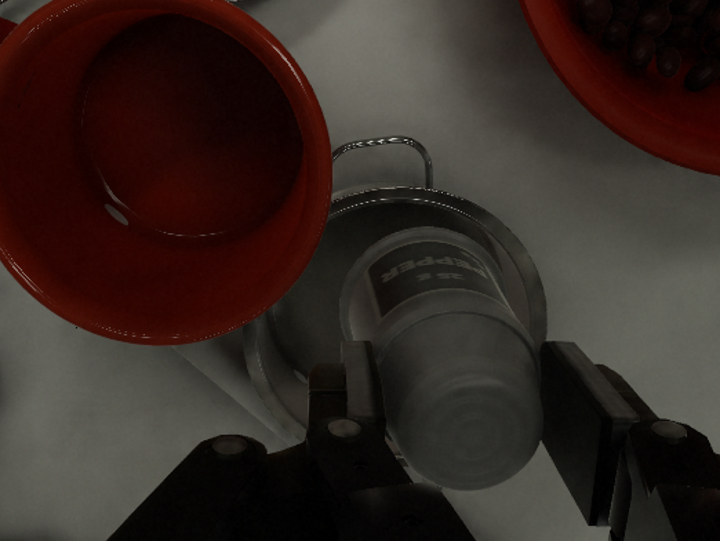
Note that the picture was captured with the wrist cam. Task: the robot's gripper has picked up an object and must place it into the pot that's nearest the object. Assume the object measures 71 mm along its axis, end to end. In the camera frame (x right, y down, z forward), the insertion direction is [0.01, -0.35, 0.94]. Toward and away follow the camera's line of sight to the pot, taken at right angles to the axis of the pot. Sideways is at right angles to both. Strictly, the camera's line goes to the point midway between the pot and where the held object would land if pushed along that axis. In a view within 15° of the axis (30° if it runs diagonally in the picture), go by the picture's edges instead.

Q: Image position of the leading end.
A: x=421, y=305
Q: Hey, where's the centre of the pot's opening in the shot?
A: x=394, y=336
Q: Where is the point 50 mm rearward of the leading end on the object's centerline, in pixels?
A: x=453, y=387
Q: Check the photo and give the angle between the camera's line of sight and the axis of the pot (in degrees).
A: 24 degrees
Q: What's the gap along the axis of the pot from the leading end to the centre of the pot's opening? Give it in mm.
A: 28.3 mm
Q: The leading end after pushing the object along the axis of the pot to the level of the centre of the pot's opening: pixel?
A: x=408, y=274
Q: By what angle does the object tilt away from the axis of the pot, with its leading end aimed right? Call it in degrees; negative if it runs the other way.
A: 1
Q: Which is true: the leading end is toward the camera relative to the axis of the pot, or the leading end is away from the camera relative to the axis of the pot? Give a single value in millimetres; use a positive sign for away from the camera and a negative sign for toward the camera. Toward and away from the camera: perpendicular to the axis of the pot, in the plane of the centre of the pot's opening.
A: -18.7
